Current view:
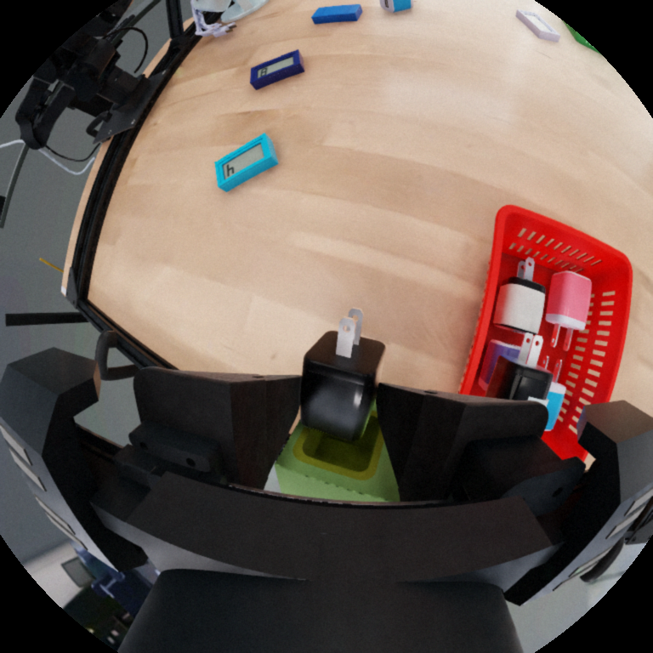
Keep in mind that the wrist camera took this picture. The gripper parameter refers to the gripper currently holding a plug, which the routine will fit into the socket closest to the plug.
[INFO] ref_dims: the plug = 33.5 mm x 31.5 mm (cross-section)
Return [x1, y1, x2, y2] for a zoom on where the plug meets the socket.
[220, 320, 440, 540]
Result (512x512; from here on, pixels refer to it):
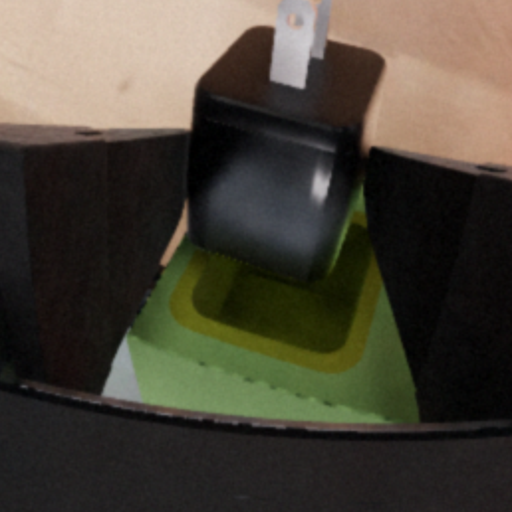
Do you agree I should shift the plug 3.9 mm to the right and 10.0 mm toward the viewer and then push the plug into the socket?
Not yet. Tilt the plug's tail end 9 deg toward the viewer, pivoting on its leading end. Then make that move, and push it straight in.
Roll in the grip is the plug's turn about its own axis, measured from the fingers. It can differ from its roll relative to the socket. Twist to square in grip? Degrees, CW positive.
-16°
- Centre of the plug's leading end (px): [275, 223]
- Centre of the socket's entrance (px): [287, 269]
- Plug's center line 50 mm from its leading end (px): [305, 14]
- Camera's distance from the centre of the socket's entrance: 13.4 cm
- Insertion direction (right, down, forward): [-0.04, 0.84, 0.54]
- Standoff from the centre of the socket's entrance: 2.5 mm
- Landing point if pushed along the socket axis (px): [274, 230]
